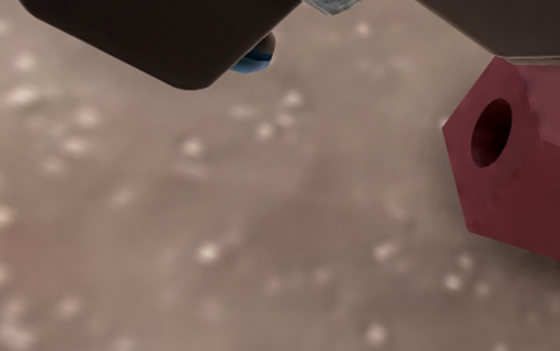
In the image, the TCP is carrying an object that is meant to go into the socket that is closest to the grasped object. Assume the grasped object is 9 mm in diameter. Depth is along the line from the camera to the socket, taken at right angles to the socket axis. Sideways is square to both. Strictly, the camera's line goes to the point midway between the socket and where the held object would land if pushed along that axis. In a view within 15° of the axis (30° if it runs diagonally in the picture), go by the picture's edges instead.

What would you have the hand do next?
Shift the object 1.0 mm up in the image and 1.7 mm toward the camera. Then slide it straight in.
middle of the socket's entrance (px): (491, 132)
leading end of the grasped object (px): (268, 51)
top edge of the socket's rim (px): (503, 98)
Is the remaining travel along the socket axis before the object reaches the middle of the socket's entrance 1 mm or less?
no
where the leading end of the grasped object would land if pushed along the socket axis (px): (483, 136)
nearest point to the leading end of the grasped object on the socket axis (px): (274, 45)
